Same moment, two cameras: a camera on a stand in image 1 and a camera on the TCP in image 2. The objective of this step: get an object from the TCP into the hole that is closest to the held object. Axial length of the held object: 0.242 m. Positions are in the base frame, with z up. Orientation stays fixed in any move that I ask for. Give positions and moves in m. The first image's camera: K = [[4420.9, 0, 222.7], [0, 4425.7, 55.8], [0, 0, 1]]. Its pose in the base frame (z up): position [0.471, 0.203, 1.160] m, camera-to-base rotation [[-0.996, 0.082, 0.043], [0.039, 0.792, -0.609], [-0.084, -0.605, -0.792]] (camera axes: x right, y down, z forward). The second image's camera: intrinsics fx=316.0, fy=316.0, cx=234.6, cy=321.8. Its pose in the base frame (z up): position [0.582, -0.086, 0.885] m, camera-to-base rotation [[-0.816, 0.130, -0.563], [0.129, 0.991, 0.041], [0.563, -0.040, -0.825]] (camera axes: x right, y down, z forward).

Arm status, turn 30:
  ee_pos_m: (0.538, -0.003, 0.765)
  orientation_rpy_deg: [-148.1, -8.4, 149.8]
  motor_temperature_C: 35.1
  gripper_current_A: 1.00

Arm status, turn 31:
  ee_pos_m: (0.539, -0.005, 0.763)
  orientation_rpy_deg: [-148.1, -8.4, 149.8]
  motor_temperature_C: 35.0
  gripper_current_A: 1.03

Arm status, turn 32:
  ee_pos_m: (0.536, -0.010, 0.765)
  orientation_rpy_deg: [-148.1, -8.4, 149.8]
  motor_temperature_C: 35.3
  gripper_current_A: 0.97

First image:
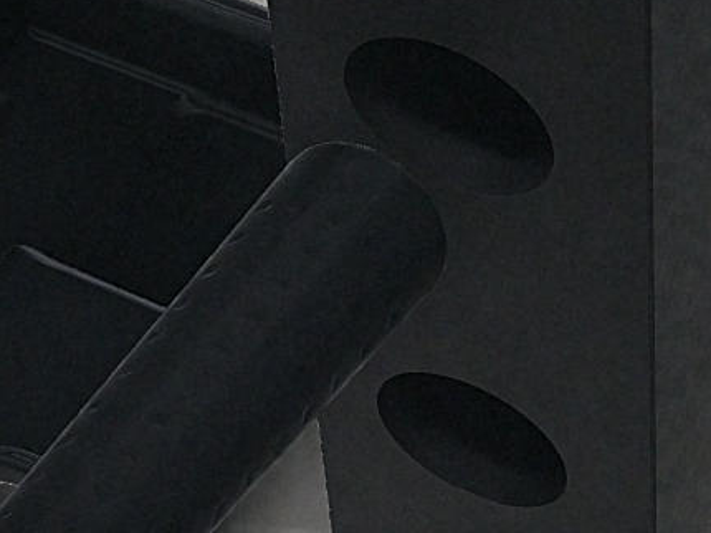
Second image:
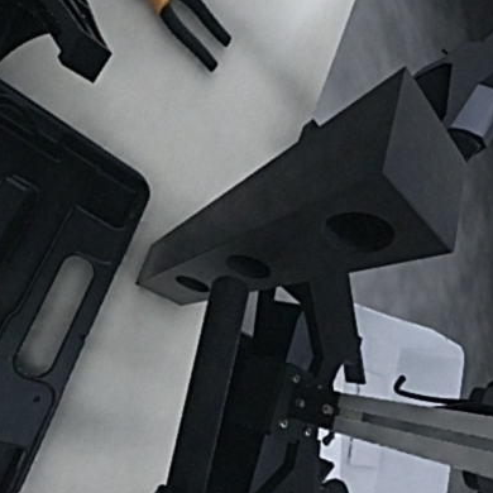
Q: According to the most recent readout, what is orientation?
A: [-148.1, -8.4, 149.8]
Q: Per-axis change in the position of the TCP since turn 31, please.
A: (-0.003, -0.005, 0.002)
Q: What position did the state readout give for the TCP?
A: (0.536, -0.010, 0.765)
